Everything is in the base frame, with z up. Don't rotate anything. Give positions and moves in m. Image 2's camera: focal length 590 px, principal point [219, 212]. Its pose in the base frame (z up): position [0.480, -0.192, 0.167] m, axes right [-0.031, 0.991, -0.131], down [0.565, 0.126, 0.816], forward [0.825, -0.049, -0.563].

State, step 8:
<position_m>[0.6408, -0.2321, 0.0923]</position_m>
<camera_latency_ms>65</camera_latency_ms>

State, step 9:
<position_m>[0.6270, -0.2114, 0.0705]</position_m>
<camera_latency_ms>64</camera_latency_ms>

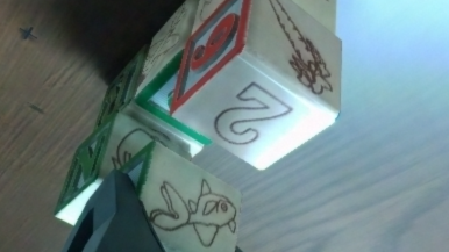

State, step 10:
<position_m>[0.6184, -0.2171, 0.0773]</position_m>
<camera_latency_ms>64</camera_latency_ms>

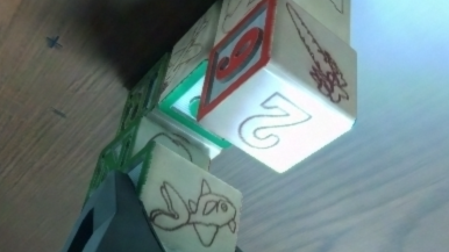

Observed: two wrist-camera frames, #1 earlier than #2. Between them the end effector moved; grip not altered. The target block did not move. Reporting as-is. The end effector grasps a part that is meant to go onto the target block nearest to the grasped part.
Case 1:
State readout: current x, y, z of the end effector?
[0.6184, -0.2171, 0.0773]
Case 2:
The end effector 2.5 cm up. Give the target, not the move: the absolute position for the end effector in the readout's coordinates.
[0.6184, -0.2171, 0.1023]
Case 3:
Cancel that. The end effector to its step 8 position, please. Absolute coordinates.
[0.6408, -0.2321, 0.0923]
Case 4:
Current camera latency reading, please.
64 ms
